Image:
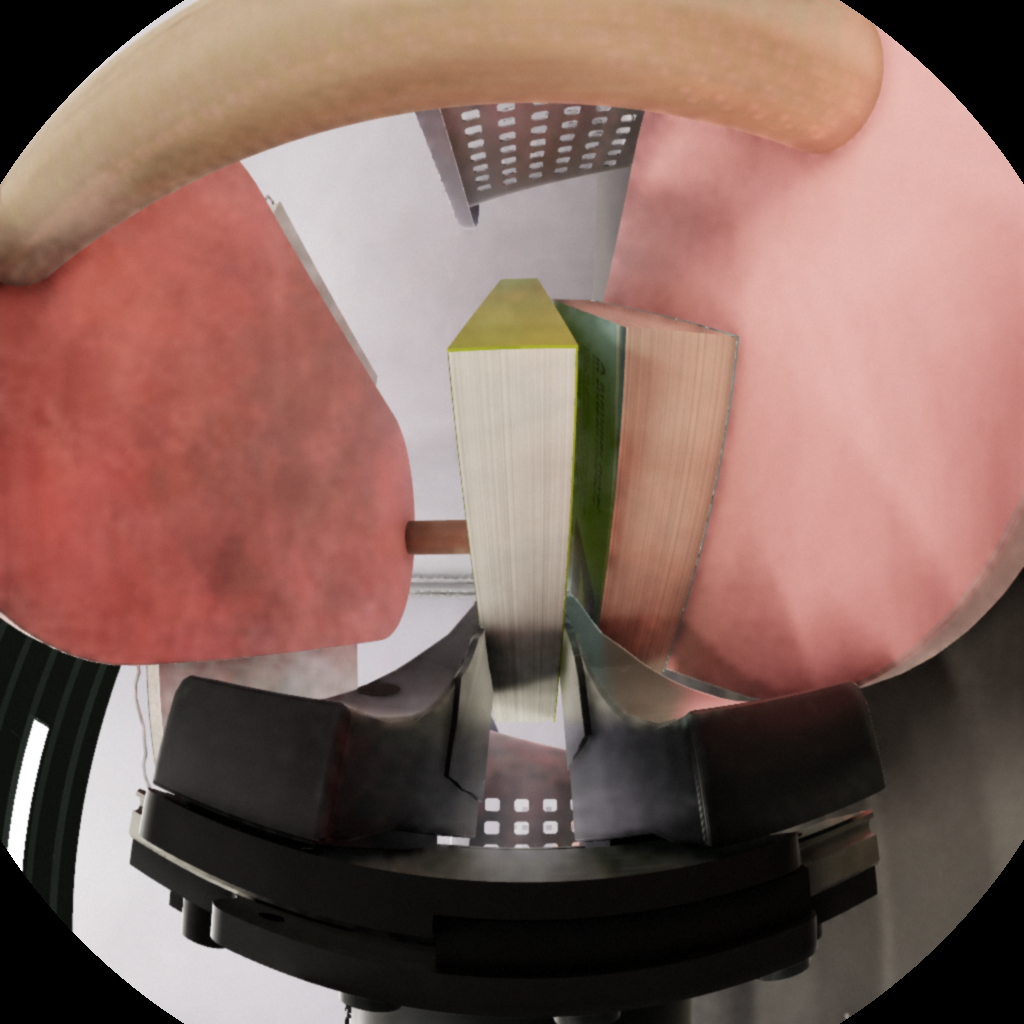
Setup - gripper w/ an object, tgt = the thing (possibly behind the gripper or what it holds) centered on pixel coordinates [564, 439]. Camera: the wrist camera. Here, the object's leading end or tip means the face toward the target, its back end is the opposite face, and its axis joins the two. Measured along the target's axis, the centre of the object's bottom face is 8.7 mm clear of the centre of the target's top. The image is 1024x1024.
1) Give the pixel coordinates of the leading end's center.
[547, 438]
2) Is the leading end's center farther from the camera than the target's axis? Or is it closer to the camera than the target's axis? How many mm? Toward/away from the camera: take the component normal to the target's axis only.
Hard to tell from this view: somewhere between 16 mm closer and 4 mm farther. A closer look or another angle would help.
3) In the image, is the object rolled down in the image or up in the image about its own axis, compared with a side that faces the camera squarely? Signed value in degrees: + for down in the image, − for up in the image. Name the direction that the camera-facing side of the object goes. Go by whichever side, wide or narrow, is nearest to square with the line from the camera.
25
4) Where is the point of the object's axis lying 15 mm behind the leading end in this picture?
[513, 439]
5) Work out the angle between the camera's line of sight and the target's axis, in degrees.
84
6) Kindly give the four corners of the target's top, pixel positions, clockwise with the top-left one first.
[548, 298], [621, 325], [581, 712], [548, 470]
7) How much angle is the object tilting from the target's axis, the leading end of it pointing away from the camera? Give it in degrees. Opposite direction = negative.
-1
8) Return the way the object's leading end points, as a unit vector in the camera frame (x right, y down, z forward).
[1.00, -0.02, -0.04]
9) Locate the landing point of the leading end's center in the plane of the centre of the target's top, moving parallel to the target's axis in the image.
[566, 438]
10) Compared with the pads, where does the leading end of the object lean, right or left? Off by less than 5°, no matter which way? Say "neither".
Right
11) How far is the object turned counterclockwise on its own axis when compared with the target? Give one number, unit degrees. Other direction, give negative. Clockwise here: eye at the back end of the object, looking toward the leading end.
-5
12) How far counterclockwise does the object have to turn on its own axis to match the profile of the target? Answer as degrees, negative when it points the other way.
5
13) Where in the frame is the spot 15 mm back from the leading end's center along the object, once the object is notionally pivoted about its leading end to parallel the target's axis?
[513, 439]
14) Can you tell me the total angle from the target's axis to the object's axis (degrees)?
1
